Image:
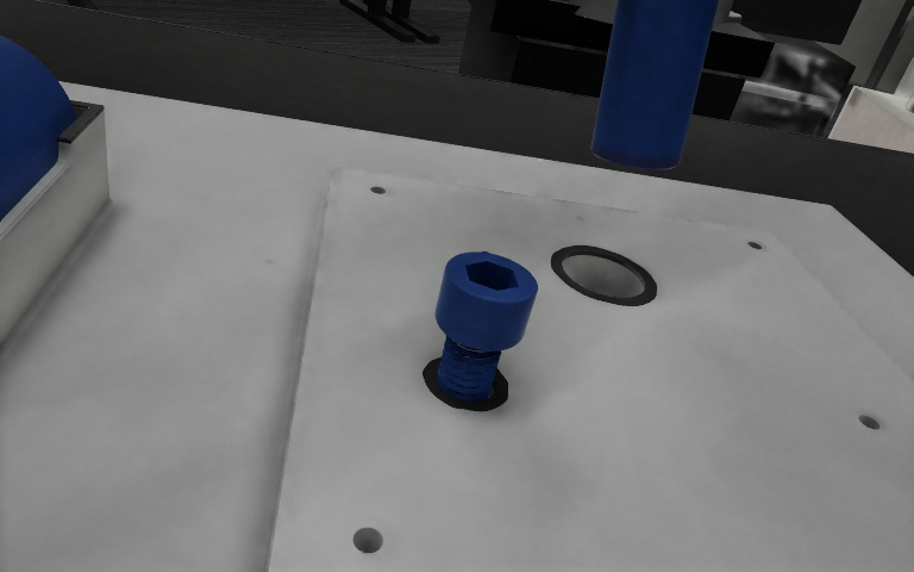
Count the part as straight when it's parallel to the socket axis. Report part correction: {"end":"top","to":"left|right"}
{"end":"top","to":"right"}
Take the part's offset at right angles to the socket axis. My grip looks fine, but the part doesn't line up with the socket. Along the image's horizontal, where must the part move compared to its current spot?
To the right of it.
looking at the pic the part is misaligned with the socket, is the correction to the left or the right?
to the right
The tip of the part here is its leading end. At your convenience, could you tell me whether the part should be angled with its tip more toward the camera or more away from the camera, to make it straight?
Away
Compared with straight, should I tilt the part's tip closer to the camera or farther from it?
Farther from the camera.
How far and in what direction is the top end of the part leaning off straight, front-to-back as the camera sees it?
4° away from the camera
